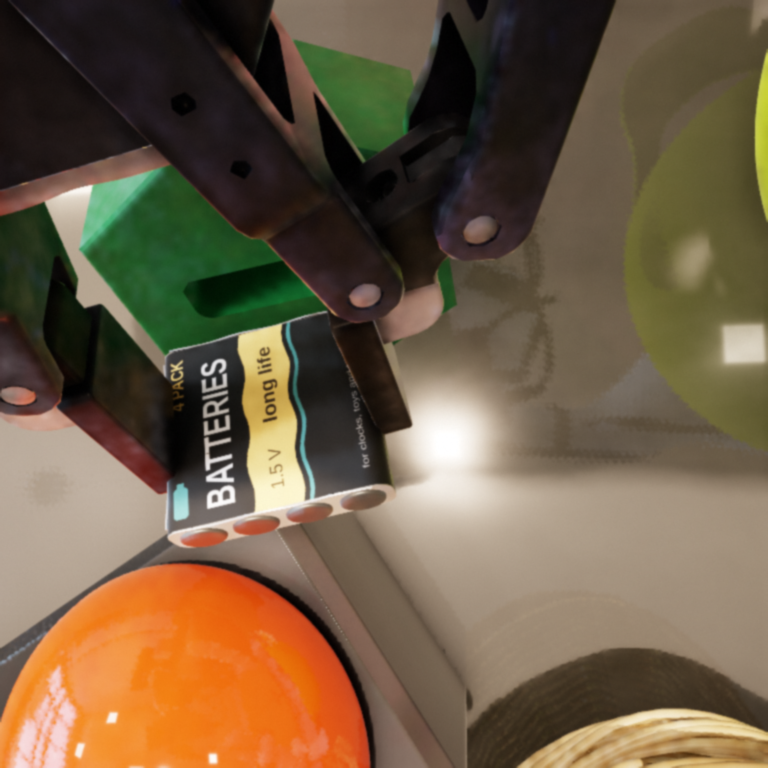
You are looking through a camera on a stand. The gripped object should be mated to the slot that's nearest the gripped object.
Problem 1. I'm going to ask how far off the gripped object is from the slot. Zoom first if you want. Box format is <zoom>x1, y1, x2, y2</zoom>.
<zoom>30, 170, 490, 630</zoom>
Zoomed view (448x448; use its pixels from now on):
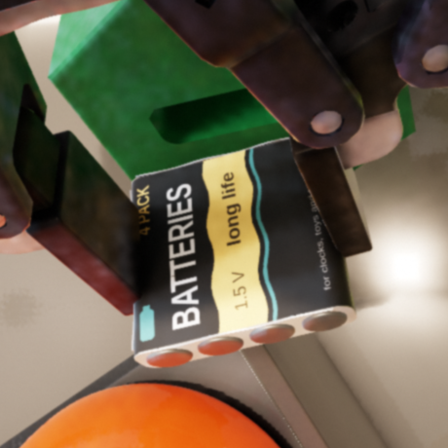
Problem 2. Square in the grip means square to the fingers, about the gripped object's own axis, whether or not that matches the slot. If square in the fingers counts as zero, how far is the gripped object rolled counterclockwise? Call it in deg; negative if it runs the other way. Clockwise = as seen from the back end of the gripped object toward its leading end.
0
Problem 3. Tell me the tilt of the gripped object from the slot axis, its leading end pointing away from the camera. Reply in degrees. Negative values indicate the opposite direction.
-5
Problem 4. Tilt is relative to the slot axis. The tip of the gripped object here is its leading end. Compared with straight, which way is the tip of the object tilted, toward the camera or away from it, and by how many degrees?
Toward the camera, 5°
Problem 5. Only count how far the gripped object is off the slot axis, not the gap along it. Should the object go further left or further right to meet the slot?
right
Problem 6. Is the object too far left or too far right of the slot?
left
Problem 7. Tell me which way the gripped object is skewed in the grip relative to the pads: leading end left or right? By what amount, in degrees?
0°
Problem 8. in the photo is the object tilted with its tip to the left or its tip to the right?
left
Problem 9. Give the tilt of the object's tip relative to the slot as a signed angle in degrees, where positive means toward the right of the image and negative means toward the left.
-4°
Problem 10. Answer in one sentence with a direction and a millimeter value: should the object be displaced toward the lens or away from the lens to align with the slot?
It should be displaced 3.9 mm toward the lens.
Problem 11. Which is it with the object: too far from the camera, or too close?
Too far from the camera, 3.9 mm.
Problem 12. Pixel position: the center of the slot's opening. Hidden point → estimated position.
(248, 108)
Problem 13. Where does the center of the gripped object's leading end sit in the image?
(227, 164)
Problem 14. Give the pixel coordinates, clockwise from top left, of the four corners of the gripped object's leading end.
(124, 176), (316, 126), (326, 153), (147, 199)
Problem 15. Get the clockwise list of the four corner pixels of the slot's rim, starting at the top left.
(144, 111), (338, 66), (349, 105), (167, 146)
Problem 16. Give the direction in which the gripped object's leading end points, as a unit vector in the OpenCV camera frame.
[-0.17, -0.85, 0.49]
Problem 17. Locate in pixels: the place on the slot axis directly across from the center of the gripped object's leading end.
(250, 153)
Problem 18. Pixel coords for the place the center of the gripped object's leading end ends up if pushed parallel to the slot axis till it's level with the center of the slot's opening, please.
(227, 120)
